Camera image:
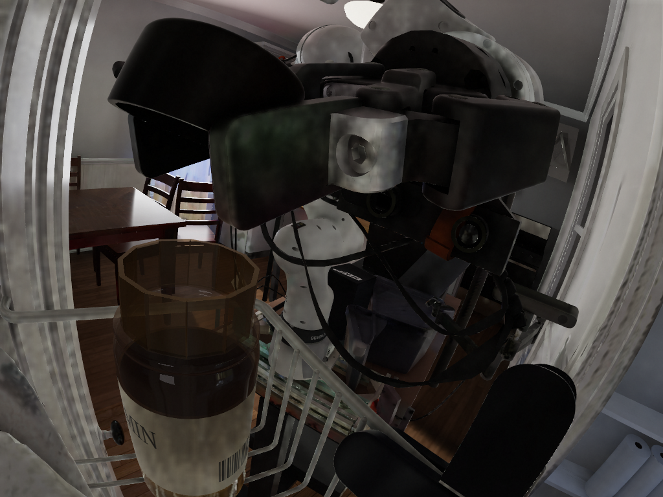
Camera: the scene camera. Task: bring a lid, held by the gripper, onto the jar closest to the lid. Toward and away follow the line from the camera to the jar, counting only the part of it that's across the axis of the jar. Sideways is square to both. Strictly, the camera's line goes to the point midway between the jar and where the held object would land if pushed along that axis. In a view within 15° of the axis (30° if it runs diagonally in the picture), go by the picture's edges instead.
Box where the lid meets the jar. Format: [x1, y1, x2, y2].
[0, 0, 370, 370]
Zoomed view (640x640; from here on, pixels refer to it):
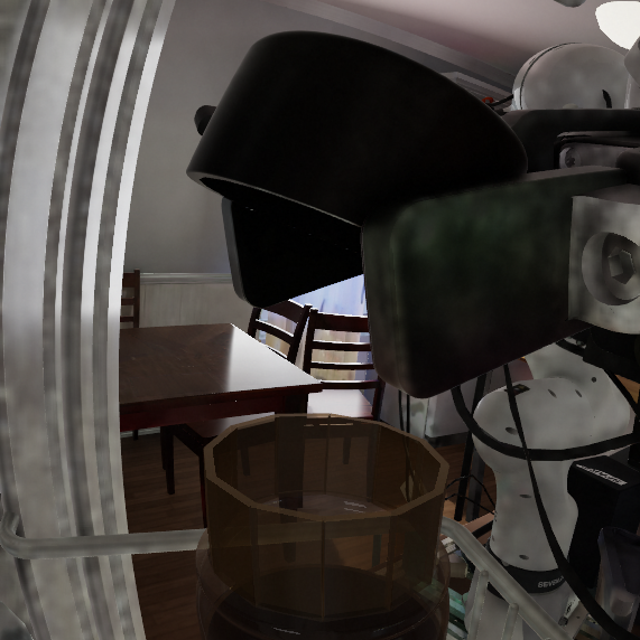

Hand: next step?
Swing the lid's top 14° to the left and 8° toward the viewer, pivoting on its leading end. Shift the lid 3.3 mm to the right and 1.4 mm toward the viewer. Then slide it straight on.

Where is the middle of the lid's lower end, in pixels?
[330, 231]

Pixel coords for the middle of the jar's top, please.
[327, 456]

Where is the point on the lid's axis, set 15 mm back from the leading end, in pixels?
[374, 136]

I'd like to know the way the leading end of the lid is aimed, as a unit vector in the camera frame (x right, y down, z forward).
[-0.38, 0.92, 0.08]

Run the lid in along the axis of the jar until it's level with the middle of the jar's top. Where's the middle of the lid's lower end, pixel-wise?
[306, 451]

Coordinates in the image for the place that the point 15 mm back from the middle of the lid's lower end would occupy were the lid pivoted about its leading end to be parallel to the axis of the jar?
[350, 126]
